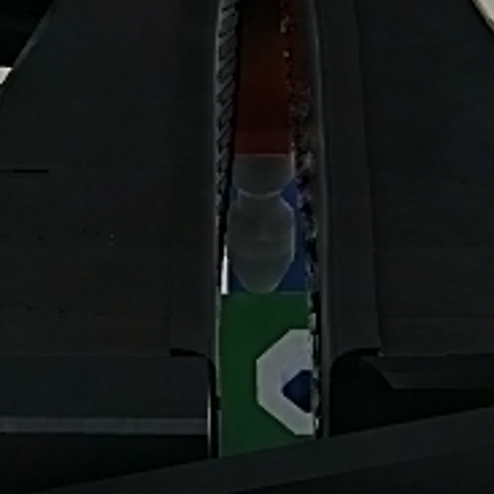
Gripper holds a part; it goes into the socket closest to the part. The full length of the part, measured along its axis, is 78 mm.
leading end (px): (260, 283)
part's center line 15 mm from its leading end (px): (259, 147)
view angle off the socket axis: 36 deg
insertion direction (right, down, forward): [0.03, 0.80, 0.60]
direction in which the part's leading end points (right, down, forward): [0.02, 0.89, 0.46]
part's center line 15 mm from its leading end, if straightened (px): (259, 168)

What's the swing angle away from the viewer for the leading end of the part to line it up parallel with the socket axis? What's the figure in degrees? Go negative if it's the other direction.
+9

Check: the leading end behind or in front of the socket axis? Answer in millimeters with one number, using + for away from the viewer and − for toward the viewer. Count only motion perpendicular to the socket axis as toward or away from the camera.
+1.2

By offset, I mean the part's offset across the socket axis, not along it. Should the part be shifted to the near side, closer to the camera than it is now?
Yes

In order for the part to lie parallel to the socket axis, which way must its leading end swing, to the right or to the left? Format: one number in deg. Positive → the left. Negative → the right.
0
